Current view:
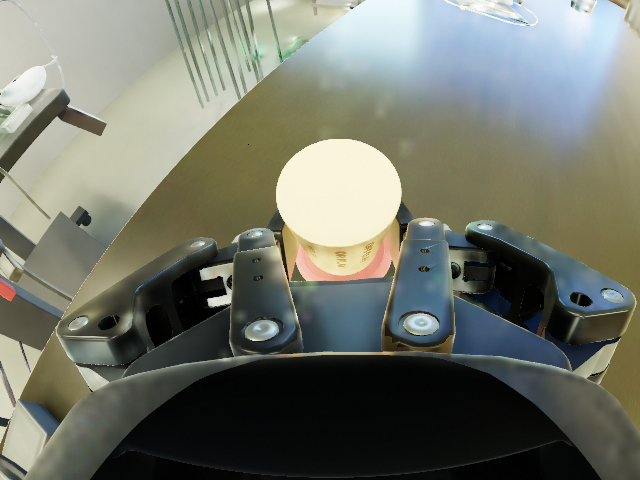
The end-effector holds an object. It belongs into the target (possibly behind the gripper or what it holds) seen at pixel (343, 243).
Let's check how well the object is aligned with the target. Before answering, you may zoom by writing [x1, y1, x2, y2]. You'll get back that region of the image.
[230, 130, 460, 360]
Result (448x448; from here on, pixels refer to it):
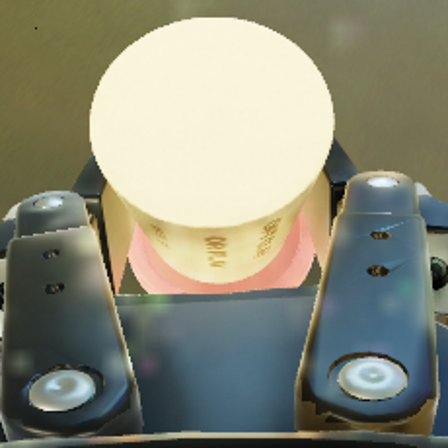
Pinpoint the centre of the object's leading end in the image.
[218, 214]
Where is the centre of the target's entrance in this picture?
[220, 221]
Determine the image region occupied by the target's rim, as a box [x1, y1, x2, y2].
[137, 154, 303, 298]
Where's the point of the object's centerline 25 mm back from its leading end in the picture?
[215, 174]
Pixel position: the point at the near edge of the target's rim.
[224, 298]
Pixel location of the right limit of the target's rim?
[303, 217]
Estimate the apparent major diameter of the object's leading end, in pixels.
143
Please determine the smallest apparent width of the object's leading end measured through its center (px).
132
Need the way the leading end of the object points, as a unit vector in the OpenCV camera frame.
[0.09, 0.37, 0.93]
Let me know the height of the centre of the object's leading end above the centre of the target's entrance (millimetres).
8
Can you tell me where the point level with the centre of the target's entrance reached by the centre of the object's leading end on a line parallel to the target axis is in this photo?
[219, 229]
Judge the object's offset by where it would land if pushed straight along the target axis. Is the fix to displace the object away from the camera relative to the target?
Yes
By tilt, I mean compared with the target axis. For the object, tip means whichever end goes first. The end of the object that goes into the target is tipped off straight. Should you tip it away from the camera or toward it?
toward
